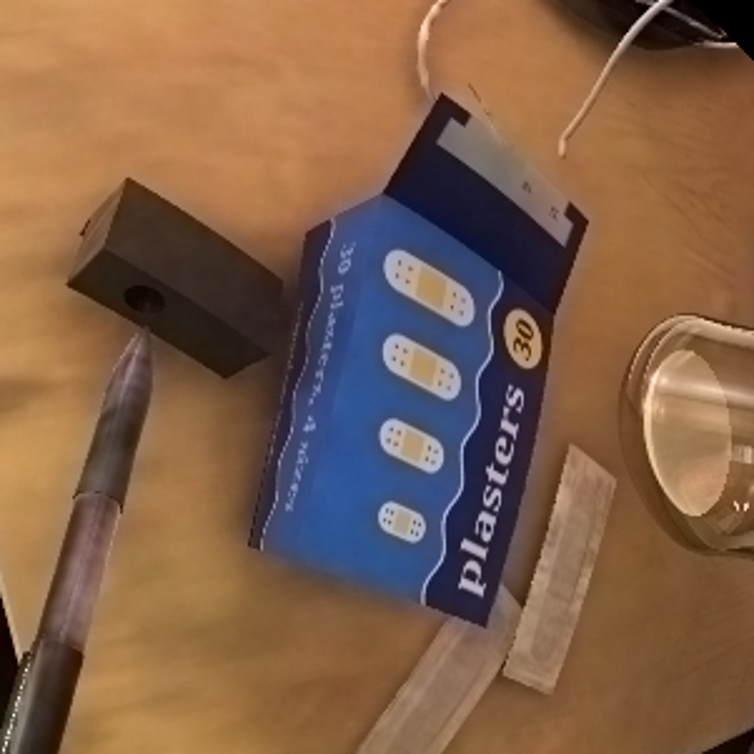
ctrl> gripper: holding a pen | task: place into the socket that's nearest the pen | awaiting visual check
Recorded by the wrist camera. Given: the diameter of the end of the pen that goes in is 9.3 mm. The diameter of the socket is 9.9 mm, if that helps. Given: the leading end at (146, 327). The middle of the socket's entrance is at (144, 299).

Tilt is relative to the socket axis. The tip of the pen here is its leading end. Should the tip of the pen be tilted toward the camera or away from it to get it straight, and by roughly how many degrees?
Toward the camera, 3°
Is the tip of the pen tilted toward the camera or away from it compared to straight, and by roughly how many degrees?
Away from the camera, 3°
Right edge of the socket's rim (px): (165, 305)
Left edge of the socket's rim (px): (123, 294)
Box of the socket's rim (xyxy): [123, 285, 165, 313]
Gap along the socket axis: 0.87 cm
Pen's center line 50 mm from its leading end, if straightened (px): (98, 508)
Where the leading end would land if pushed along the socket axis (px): (153, 302)
